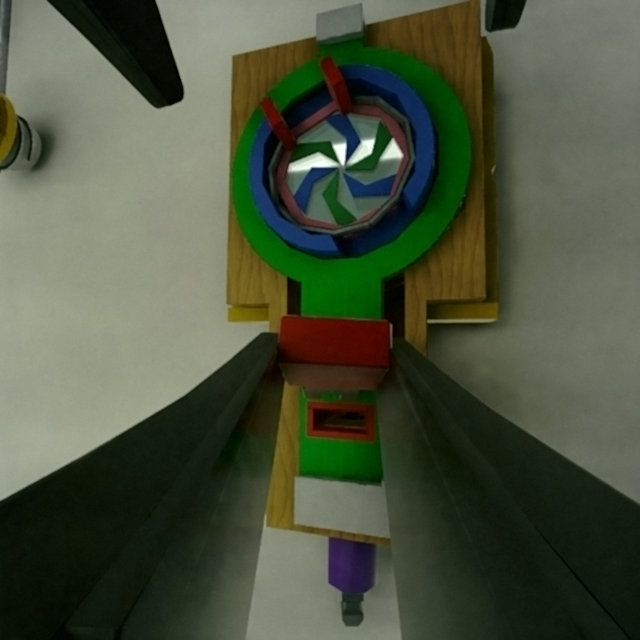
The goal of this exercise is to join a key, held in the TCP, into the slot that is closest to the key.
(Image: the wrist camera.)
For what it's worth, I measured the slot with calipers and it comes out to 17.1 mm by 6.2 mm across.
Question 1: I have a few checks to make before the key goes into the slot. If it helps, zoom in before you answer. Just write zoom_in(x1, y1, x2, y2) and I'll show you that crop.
zoom_in(220, 350, 470, 600)
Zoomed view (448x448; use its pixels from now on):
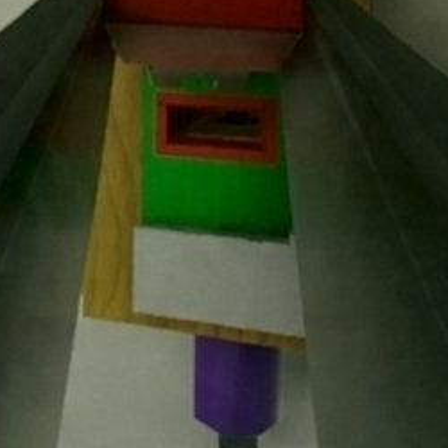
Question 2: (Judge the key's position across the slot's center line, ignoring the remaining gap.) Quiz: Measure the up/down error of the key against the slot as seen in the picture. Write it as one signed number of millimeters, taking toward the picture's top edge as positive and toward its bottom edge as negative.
+9.2 mm
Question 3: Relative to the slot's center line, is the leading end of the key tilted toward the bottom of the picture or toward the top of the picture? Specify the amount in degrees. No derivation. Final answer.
down, 19°
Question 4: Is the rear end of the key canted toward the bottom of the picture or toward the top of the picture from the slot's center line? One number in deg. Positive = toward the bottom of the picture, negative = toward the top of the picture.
-19
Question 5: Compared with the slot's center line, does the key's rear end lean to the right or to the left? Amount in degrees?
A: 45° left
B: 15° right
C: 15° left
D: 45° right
B
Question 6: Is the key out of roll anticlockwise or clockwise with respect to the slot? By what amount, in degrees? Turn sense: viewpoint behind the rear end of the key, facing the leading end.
0°
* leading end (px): (197, 79)
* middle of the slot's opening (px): (214, 126)
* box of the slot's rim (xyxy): [168, 106, 261, 148]
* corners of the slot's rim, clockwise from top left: (168, 106), (261, 111), (261, 148), (168, 141)
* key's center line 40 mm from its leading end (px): (203, 14)
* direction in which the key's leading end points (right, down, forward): [0.01, 0.38, 0.92]
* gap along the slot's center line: 0.48 cm
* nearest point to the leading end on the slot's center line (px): (208, 132)
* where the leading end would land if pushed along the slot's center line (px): (204, 76)
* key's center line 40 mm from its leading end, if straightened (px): (114, 121)
